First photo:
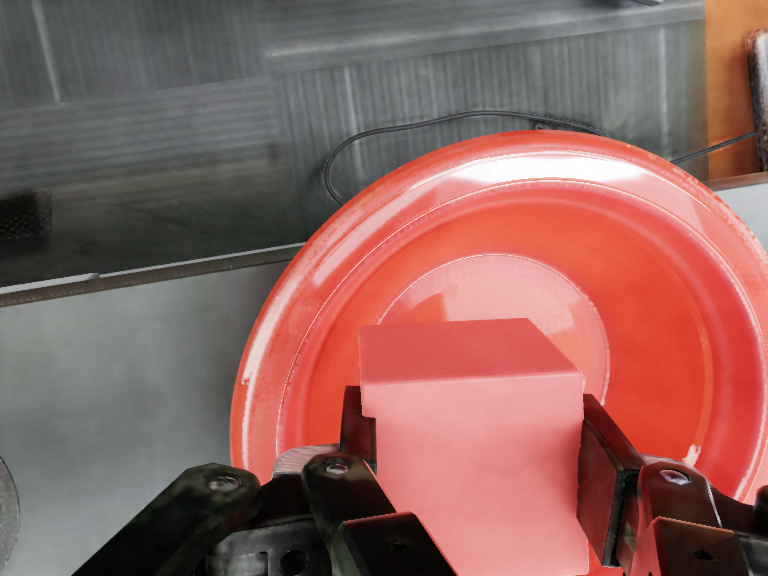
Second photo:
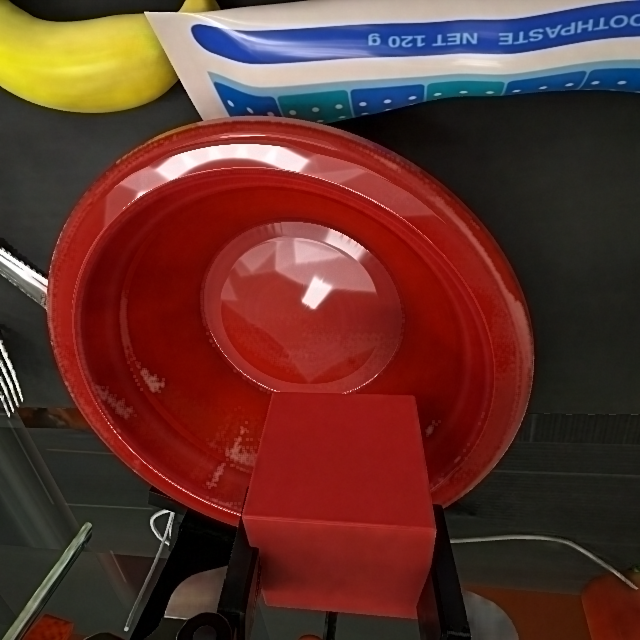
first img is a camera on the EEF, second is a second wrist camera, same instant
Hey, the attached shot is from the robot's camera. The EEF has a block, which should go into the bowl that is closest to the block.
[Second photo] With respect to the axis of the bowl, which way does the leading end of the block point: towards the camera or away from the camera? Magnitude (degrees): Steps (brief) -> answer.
If it were straight, the block would be seen about 44° from end-on
It's seen about 48° from end-on
Its tail end leans 48 - 44 = 4° away from the camera, so its leading end points towards the camera
=> 4° towards
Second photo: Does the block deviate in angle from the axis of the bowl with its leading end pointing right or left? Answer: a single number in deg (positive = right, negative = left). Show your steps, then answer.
Leading end at (345, 441)
30 mm back along its center line: (342, 517)
If it were straight, that would be at (333, 511)
The difference has a component of 11.2 px right
At about 3.35 px/mm, that's 11.2 / 3.35 = 3.3 mm
Its tail end leans asin(3.3 / 30) = 6° that way, so its leading end points left
=> -6
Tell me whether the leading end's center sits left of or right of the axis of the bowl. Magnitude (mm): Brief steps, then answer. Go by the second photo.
Leading end at (345, 441), bowl at (271, 384)
Gap along the axis ≈ 7.1 mm
Pushed straight in, it lands at (347, 427)
Its miss has a component of 84.7 px right
Scale that way ≈ 2.74 px/mm
Offset = 84.7 / 2.74 = 30.9 mm
=> 30.9 mm right
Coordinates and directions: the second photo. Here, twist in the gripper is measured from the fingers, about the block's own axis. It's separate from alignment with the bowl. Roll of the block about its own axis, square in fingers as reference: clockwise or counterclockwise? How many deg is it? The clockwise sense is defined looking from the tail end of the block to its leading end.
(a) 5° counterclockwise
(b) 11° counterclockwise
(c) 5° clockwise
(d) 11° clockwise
a
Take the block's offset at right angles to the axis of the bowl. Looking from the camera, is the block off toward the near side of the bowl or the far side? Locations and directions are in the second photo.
Far side
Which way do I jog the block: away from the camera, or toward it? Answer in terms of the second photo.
toward
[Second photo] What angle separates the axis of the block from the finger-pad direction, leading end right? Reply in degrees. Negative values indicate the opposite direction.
0
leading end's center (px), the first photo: (448, 402)
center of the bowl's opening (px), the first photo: (534, 437)
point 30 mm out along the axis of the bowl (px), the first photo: (574, 487)
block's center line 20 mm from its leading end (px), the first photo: (458, 427)
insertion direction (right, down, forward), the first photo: [-0.14, -0.23, 0.96]
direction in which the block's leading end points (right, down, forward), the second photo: [0.07, -0.55, 0.83]
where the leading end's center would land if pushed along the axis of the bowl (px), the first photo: (442, 392)
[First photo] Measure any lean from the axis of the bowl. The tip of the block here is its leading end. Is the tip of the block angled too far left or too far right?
Too far right
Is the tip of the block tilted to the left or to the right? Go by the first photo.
The tip is tilted to the right.
